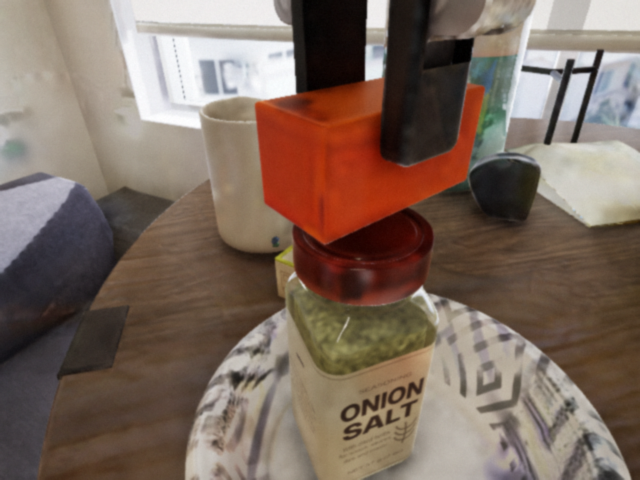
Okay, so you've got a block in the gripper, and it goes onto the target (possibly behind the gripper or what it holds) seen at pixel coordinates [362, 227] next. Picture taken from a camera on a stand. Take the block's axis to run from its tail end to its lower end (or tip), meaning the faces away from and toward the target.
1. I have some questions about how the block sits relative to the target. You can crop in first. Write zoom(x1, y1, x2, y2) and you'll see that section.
zoom(240, 0, 550, 310)
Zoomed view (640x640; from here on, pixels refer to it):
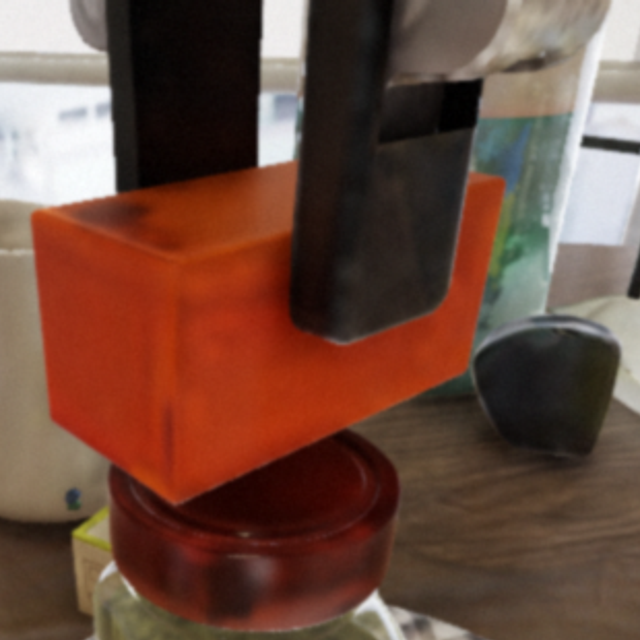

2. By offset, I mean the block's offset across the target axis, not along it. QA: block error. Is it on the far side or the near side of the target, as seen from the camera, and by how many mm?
Far side, 5.6 mm

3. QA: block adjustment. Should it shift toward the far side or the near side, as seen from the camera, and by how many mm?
Near side, 5.6 mm

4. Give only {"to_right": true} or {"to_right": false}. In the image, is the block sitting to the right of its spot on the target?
{"to_right": true}

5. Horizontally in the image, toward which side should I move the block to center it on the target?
The left.

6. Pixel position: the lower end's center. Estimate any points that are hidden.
(268, 396)

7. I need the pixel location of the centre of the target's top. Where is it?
(252, 470)

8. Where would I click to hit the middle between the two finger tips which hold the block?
(263, 288)

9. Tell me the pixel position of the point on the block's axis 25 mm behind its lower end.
(280, 225)

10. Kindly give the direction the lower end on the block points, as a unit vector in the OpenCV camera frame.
[0.01, 0.84, 0.55]

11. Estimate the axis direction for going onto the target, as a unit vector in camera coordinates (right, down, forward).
[0.01, 0.84, 0.54]

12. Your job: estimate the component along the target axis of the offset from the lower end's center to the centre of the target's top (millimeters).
9.4 mm

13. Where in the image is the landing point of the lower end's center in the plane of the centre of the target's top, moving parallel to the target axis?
(265, 452)

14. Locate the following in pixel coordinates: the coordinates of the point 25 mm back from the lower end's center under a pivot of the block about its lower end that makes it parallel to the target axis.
(280, 224)
